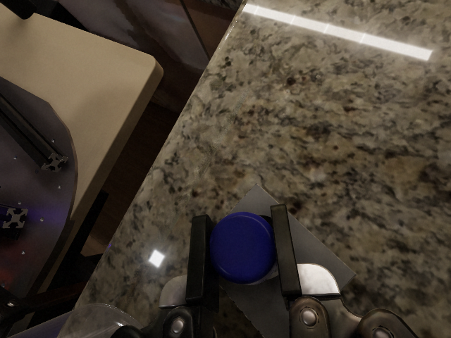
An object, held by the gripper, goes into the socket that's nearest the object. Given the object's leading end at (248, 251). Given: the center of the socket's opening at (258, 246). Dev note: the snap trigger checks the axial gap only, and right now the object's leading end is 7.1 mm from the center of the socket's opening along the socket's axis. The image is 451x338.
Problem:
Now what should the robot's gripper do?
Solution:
Tilt the object's rear end 14 degrees toward the bottom of the picture, pivoting on its leading end. Move the object 4.4 mm to the right and 2.0 mm toward the top of the picture. Then push it straight in.
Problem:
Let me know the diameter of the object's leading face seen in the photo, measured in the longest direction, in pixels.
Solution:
63
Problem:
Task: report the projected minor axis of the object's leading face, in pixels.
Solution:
60
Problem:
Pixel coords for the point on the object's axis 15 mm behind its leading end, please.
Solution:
(243, 247)
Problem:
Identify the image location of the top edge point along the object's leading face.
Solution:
(249, 222)
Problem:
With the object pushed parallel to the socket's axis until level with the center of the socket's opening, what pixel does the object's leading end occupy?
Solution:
(250, 250)
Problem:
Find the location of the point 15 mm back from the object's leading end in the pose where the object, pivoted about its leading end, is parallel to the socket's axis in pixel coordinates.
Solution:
(243, 256)
